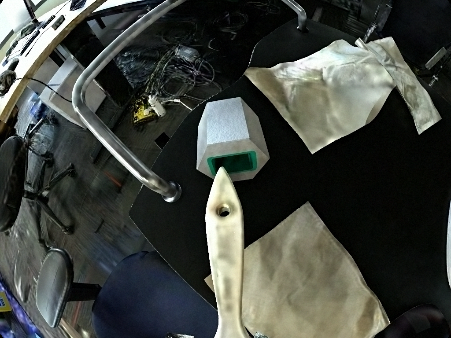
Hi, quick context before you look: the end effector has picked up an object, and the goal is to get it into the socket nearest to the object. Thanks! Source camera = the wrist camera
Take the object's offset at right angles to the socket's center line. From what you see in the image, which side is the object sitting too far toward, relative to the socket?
The left
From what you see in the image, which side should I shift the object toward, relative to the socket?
The right
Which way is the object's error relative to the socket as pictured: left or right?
Left
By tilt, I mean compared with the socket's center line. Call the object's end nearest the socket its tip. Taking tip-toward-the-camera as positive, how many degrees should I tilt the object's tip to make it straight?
-5 degrees
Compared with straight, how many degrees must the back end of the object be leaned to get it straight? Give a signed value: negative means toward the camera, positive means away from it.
-5°
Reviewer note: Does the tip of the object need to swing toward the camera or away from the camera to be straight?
The tip needs to swing 5° away from the camera.
